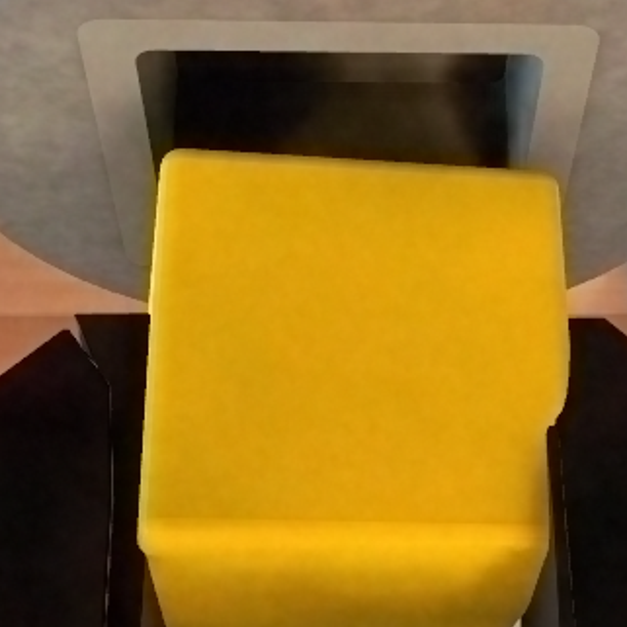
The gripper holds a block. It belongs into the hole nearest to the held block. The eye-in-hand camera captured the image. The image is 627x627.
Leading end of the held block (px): (341, 243)
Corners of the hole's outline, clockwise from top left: (133, 49), (546, 54), (511, 246), (167, 246)
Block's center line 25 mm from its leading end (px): (340, 547)
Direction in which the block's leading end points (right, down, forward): [-0.05, -0.86, 0.50]
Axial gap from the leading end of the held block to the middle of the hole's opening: 6 mm
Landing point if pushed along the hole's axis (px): (341, 176)
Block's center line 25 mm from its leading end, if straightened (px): (339, 544)

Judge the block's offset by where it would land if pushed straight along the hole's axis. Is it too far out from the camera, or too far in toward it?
Too far out from the camera, 3 mm.

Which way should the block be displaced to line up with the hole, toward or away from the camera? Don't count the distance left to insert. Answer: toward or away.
toward

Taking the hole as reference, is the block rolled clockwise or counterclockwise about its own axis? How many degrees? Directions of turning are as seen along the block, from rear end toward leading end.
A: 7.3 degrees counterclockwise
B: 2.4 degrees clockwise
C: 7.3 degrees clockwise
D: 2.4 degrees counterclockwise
C

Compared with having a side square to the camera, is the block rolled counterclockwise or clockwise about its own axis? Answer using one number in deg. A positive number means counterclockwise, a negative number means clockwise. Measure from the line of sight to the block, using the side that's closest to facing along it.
-7.3

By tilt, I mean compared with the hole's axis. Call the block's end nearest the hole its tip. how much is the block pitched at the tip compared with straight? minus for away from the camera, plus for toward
+1.5°

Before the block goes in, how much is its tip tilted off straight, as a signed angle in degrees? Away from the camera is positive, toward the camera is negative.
-1.5°
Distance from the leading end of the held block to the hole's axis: 3 mm
